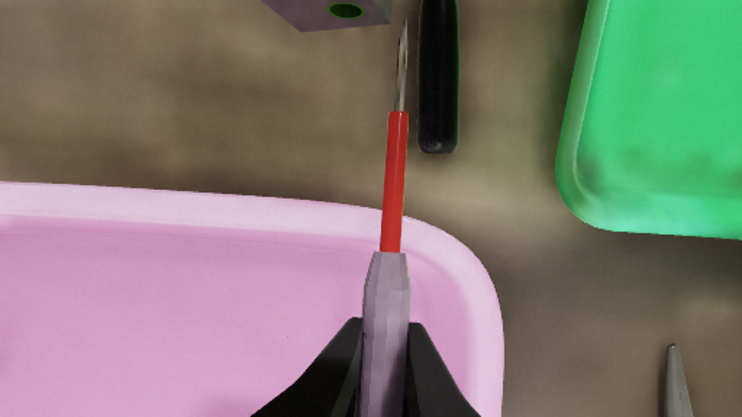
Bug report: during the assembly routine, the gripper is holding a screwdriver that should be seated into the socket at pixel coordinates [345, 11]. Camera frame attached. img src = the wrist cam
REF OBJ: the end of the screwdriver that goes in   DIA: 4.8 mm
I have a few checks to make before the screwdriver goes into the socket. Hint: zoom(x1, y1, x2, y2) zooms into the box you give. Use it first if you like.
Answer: zoom(280, 0, 540, 260)
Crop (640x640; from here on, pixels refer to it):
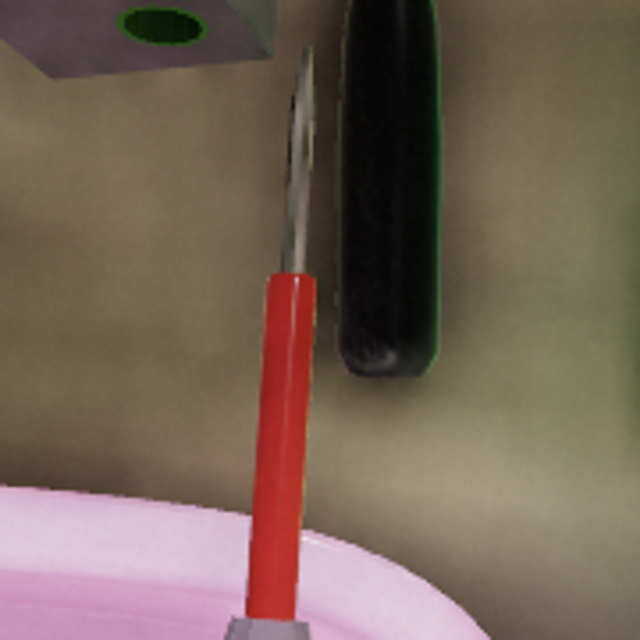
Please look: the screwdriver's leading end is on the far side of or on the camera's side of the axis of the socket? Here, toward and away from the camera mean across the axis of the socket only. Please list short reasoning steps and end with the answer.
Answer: Leading end at (306, 50), socket at (162, 27)
Gap along the axis ≈ 0.0 mm
Pushed straight in, it lands at (306, 49)
Its miss has a component of 13.5 px away from the camera
Scale that way ≈ 4.59 px/mm
Offset = 13.5 / 4.59 = 2.9 mm
Answer: far side
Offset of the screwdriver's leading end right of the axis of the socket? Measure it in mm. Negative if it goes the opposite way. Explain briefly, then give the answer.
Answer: Leading end at (306, 50), socket at (162, 27)
Gap along the axis ≈ 0.0 mm
Pushed straight in, it lands at (306, 49)
Its miss has a component of 145.2 px right
Scale that way ≈ 10.67 px/mm
Offset = 145.2 / 10.67 = 13.6 mm
Answer: 13.6
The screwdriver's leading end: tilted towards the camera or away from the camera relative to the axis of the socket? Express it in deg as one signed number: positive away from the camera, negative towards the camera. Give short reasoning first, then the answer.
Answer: If it were straight, the screwdriver would be seen about 67° from end-on
It's seen about 66° from end-on
Its rear end leans 67 - 66 = 1° towards the camera, so its leading end points away from the camera
Answer: 1
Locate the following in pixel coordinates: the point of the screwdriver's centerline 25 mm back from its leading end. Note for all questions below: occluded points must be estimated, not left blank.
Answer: (289, 309)
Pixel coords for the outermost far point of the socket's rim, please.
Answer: (163, 43)
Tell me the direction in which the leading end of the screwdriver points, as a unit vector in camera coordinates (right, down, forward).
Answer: [0.07, -1.00, 0.05]
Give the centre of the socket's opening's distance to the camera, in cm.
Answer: 12.1 cm
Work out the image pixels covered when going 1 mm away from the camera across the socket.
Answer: 4.8
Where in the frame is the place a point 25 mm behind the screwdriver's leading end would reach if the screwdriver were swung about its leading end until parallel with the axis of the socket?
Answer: (291, 310)
